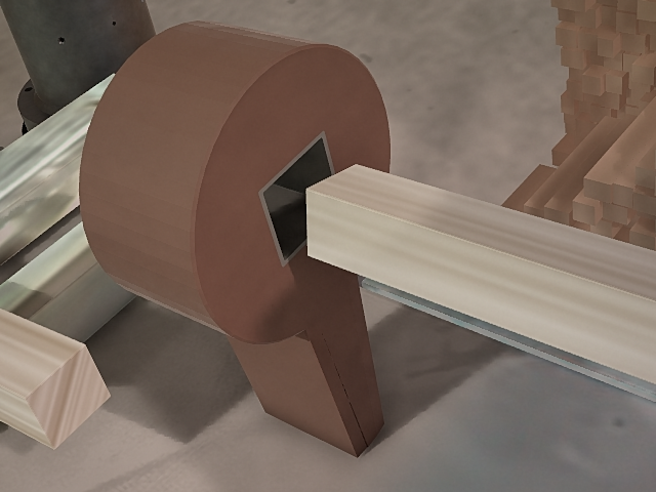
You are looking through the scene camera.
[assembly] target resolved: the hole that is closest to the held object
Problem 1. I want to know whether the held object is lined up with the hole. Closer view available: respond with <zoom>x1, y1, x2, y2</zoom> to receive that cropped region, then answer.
<zoom>190, 0, 570, 380</zoom>
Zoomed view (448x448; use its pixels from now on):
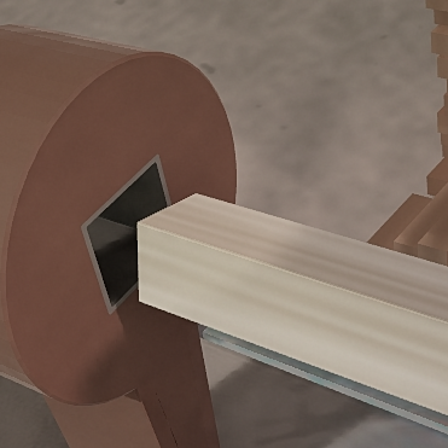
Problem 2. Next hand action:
Twist the held object 18 degrees counterclockwise, as seen from its tail end. Then slide it straight in.
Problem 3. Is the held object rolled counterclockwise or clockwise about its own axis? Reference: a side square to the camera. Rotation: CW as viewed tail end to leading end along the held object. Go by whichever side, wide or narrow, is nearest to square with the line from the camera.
counterclockwise
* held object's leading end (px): (167, 246)
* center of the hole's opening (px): (133, 234)
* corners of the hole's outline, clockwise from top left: (86, 227), (155, 161), (176, 241), (111, 307)
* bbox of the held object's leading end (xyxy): [136, 192, 195, 301]
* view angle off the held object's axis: 55 degrees
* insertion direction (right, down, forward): [-0.78, -0.27, 0.56]
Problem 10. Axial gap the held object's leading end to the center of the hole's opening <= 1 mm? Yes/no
no
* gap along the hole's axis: 8.3 mm
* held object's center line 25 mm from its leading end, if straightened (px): (275, 281)
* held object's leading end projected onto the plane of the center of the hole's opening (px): (134, 235)
